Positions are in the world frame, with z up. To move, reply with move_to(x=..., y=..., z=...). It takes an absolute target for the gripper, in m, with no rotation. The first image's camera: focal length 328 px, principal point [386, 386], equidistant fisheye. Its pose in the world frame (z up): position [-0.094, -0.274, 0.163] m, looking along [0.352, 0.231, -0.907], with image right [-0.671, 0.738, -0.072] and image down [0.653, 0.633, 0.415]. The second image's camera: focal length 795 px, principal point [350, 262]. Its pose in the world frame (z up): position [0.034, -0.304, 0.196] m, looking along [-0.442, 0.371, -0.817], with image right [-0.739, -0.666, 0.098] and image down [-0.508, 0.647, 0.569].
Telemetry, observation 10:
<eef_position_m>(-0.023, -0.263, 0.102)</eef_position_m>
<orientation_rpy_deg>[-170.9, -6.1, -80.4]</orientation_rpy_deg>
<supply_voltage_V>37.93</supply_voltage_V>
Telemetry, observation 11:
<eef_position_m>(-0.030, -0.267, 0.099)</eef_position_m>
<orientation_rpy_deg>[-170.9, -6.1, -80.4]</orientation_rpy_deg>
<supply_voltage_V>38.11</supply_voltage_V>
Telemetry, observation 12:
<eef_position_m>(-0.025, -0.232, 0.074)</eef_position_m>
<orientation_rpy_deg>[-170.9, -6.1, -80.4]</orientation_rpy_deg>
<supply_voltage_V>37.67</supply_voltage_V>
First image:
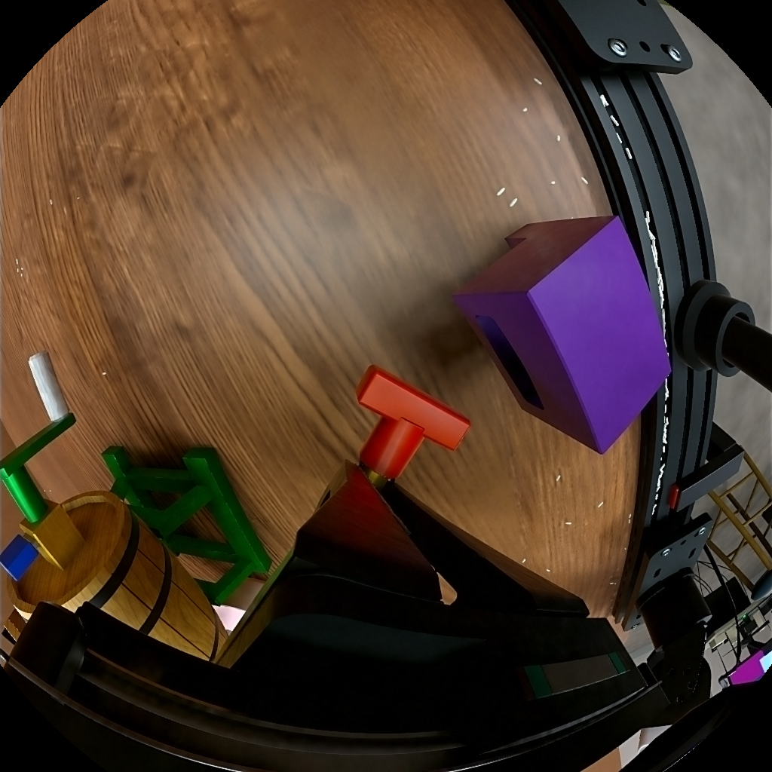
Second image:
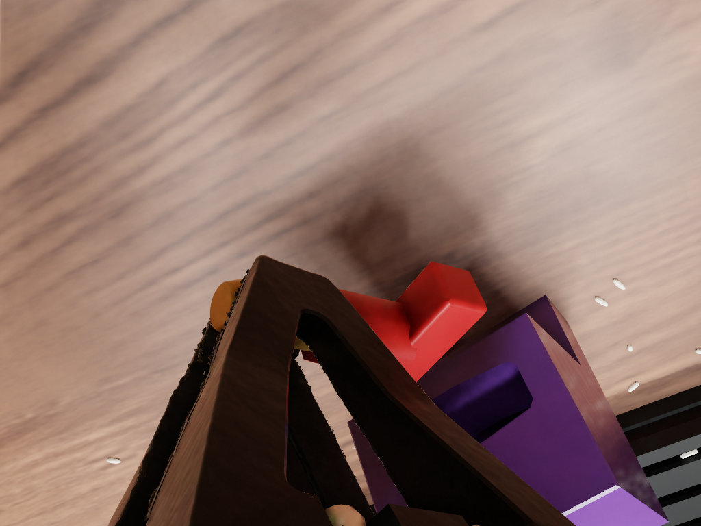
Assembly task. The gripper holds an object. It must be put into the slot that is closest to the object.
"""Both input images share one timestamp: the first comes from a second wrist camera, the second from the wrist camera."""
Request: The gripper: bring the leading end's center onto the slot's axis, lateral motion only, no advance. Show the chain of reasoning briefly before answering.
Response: Now at (-0.025, -0.232, 0.074)
Move by (0.001, 0.011, 0.004)
x: -0.025 + 0.001 = -0.024
y: -0.232 + 0.011 = -0.221
z: 0.074 + 0.004 = 0.078
Final answer: move_to(x=-0.024, y=-0.221, z=0.078)
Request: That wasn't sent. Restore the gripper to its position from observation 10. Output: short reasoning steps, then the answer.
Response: Now at (-0.025, -0.232, 0.074)
Move by (0.002, -0.031, 0.028)
x: -0.025 + 0.002 = -0.023
y: -0.232 - 0.031 = -0.263
z: 0.074 + 0.028 = 0.102
Final answer: move_to(x=-0.023, y=-0.263, z=0.102)
